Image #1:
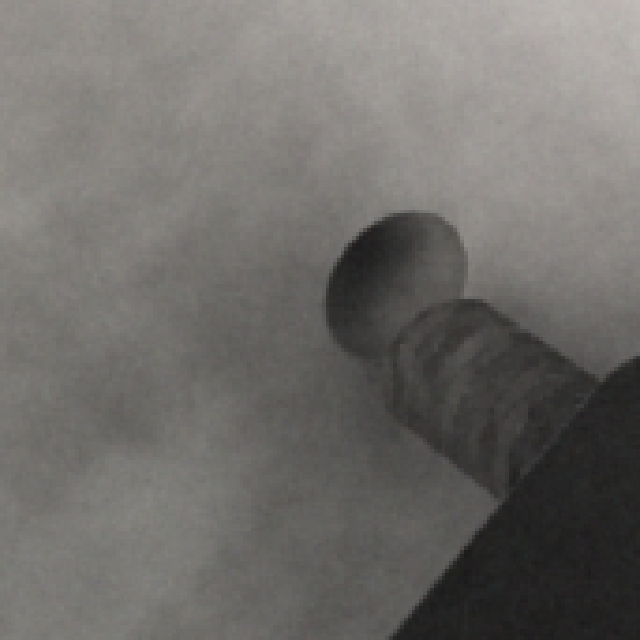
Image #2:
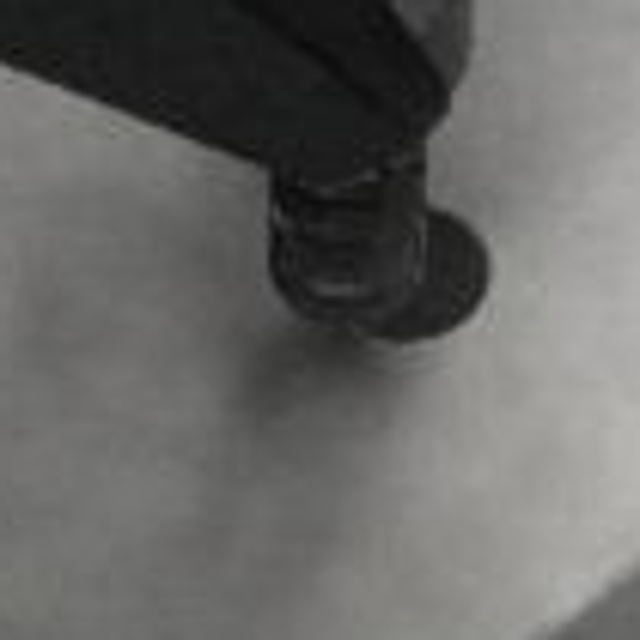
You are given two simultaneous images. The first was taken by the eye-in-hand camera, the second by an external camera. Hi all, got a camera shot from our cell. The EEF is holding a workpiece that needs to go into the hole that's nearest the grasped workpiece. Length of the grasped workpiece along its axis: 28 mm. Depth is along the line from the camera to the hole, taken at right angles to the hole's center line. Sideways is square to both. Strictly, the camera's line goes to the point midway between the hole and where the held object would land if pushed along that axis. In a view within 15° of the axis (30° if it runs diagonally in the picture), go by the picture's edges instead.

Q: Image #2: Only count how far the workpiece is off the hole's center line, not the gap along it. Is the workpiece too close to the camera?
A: Yes.

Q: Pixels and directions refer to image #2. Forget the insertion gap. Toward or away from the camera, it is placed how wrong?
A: Too much toward the camera

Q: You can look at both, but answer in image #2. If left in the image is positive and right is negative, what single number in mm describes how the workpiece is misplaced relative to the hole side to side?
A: +3.1 mm
